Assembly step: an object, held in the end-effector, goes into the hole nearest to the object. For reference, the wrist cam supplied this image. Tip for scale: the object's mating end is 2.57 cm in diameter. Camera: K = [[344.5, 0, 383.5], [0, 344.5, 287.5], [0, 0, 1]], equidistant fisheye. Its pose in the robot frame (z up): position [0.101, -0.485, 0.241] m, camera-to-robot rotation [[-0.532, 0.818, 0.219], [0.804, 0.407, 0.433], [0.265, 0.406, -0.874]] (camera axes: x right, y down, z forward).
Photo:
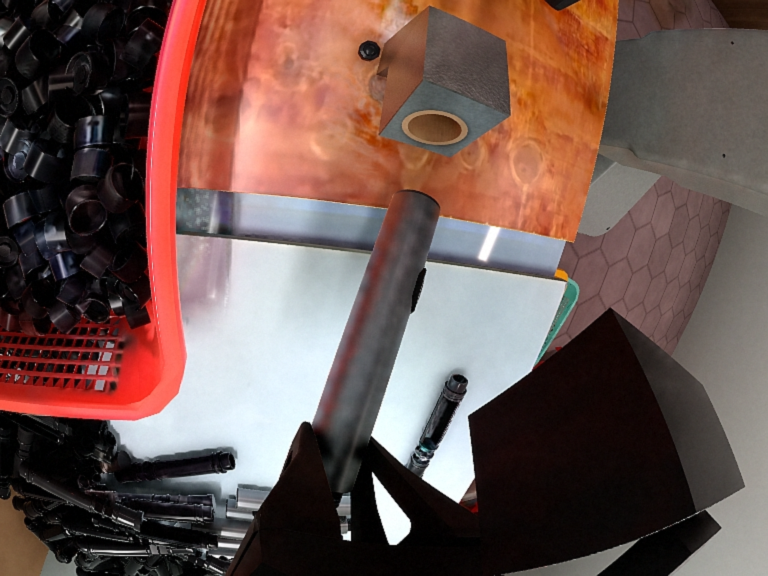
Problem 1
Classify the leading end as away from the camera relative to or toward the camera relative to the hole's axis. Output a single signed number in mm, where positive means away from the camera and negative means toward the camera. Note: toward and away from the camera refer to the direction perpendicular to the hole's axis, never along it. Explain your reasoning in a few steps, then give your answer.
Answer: Leading end at [416, 204], hole at [434, 128]
Gap along the axis ≈ 36.5 mm
Pushed straight in, it lands at [422, 142]
Its miss has a component of 15.0 px away from the camera
Scale that way ≈ 0.95 px/mm
Offset = 15.0 / 0.95 = 15.8 mm
Answer: 15.8
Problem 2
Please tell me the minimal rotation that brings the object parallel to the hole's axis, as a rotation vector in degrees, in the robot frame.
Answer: [-8, 5, 13]
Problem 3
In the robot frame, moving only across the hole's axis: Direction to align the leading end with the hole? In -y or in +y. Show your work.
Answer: Move right ≈ 5.8 mm, along [-0.45, 0.80, 0.38]
Move away from the camera ≈ -15.8 mm, along [0.26, 0.53, -0.81]
y: 5.8 × 0.8 + -15.8 × 0.53 = -3.7 mm
Answer: -y
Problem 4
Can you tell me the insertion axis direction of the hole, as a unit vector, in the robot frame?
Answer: [-0.85, -0.27, -0.45]
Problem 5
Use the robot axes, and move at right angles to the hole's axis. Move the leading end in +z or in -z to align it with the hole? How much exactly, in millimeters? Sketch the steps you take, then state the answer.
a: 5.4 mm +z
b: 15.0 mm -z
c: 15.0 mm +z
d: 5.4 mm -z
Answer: Move right ≈ 5.8 mm, along [-0.45, 0.80, 0.38]
Move away from the camera ≈ -15.8 mm, along [0.26, 0.53, -0.81]
z: 5.8 × 0.38 + -15.8 × -0.81 = 15.0 mm
Answer: c
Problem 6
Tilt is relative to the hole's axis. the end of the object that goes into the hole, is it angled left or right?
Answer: right
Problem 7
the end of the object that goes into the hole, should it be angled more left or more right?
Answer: left
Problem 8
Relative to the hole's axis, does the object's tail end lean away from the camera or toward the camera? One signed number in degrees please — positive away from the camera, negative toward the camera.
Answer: -13
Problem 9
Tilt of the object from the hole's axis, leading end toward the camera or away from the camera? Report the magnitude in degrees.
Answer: Away, 13°
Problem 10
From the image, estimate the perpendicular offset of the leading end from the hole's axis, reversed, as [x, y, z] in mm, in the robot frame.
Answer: [-6.7, -3.7, 15.0]
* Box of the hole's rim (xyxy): [407, 113, 461, 142]
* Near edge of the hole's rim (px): [436, 114]
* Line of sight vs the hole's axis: 58°
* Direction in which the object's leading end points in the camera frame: [0.31, -0.91, 0.28]
